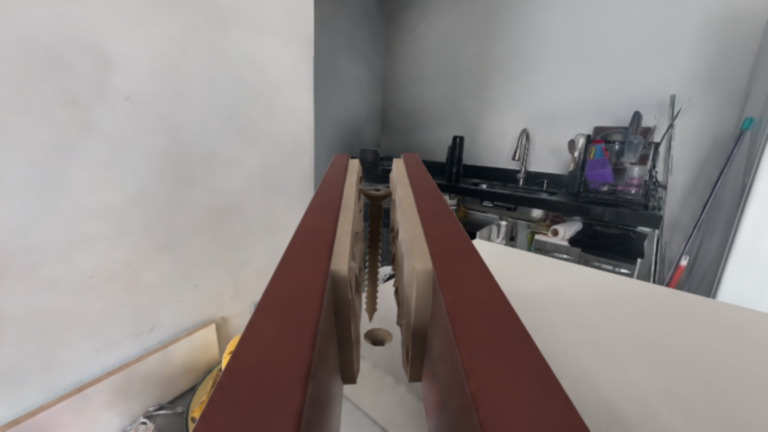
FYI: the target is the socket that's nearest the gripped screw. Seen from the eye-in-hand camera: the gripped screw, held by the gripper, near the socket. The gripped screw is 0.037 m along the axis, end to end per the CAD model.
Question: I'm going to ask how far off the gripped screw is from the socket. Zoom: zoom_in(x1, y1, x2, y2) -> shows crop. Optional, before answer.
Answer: zoom_in(290, 190, 450, 350)
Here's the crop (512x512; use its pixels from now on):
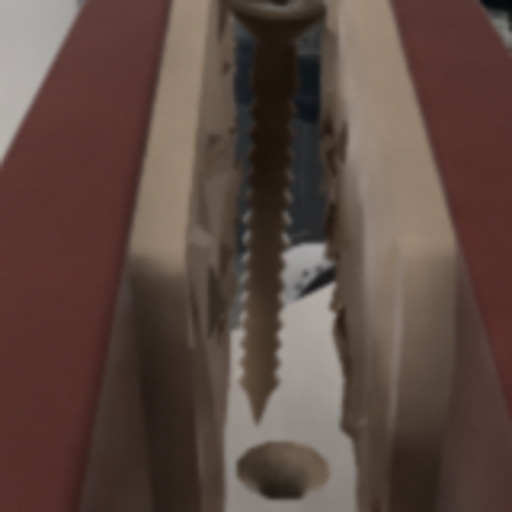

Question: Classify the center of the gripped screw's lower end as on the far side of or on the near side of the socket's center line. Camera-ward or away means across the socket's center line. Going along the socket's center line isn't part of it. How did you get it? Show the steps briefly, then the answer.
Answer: Leading end at x=256, y=427, socket at x=283, y=469
Gap along the axis ≈ 2.6 mm
Pushed straight in, it lands at x=255, y=455
Its miss has a component of 12.7 px to the far side
Scale that way ≈ 7.52 px/mm
Offset = 12.7 / 7.52 = 1.7 mm
Final answer: Far side

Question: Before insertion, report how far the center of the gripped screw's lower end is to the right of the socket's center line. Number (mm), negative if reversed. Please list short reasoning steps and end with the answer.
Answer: Leading end at x=256, y=427, socket at x=283, y=469
Gap along the axis ≈ 2.6 mm
Pushed straight in, it lands at x=255, y=455
Its miss has a component of 28.4 px left
Scale that way ≈ 12.05 px/mm
Offset = 28.4 / 12.05 = 2.4 mm
Final answer: -2.4

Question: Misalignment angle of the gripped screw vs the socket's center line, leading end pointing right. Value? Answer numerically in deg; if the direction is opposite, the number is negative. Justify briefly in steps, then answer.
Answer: Leading end at x=256, y=427
30 mm back along its center line: x=273, y=88
If it were straight, that would be at x=273, y=77
The difference has a component of 1.5 px right
At about 13.47 px/mm, that's 1.5 / 13.47 = 0.1 mm
Its top leans asin(0.1 / 30) = 0° that way
Final answer: 0

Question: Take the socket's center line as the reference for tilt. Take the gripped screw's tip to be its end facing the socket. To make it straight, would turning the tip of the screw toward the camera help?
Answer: Yes

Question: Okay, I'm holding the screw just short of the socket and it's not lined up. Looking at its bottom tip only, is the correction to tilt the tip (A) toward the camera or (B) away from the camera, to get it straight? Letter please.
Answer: A
